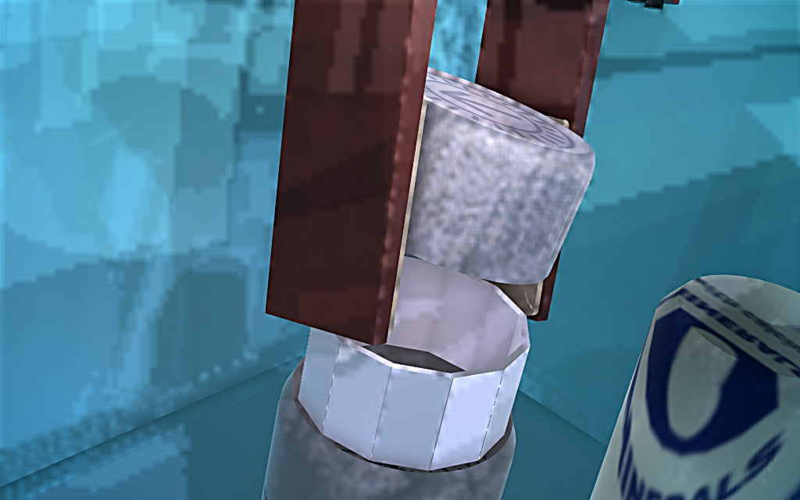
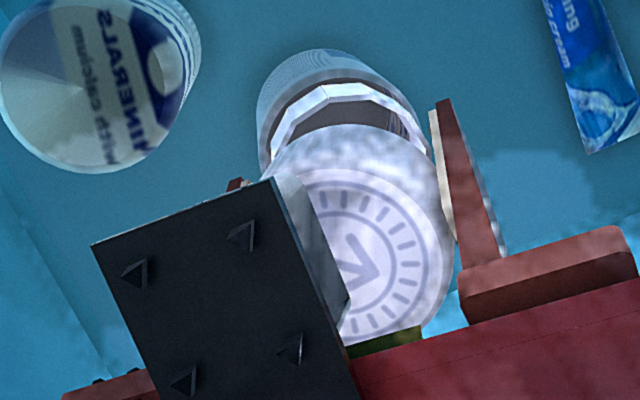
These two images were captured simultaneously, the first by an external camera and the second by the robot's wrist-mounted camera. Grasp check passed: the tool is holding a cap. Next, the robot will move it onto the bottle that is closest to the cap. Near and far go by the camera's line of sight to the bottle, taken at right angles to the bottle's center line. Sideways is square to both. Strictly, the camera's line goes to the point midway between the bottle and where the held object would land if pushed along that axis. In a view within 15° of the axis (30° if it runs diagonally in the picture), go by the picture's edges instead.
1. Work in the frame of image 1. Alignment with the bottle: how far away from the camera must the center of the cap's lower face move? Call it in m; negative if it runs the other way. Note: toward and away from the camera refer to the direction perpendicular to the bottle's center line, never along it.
-0.0071
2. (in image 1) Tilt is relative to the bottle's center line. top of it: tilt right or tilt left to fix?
left
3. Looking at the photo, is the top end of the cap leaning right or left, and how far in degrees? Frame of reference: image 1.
Right, 9°
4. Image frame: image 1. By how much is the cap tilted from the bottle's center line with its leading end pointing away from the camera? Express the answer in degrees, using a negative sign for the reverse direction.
-12
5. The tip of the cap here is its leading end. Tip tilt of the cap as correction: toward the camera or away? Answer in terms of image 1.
As correction, the tip should be tilted 12° away from the camera.
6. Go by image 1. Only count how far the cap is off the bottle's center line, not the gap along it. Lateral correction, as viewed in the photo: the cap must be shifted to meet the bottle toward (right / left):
Right
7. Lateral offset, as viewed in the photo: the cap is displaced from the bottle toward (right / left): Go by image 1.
Left
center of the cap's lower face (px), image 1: (431, 224)
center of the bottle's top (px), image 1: (423, 311)
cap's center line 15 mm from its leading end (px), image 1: (462, 149)
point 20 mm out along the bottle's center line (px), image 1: (445, 216)
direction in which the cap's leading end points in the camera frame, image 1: [-0.37, 0.89, 0.28]
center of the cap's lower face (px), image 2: (353, 220)
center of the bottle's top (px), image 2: (353, 175)
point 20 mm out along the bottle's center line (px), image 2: (365, 197)
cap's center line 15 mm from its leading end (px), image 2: (344, 247)
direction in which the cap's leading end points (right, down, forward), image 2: [0.16, -0.36, 0.92]
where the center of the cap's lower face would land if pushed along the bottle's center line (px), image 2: (345, 202)
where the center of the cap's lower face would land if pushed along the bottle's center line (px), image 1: (415, 289)
